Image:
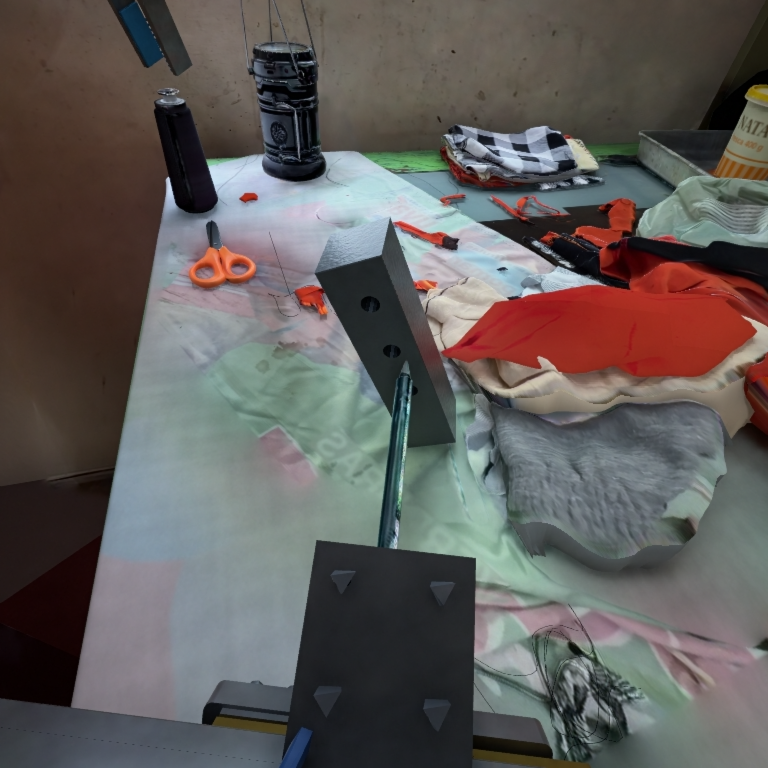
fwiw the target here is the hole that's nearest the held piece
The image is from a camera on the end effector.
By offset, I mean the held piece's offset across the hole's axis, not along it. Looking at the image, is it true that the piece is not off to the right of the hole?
No

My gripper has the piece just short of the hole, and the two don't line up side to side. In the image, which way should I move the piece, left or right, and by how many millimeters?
Left, 9 mm

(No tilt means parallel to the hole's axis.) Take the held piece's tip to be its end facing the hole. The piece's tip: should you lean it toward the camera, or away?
away

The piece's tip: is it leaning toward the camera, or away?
toward
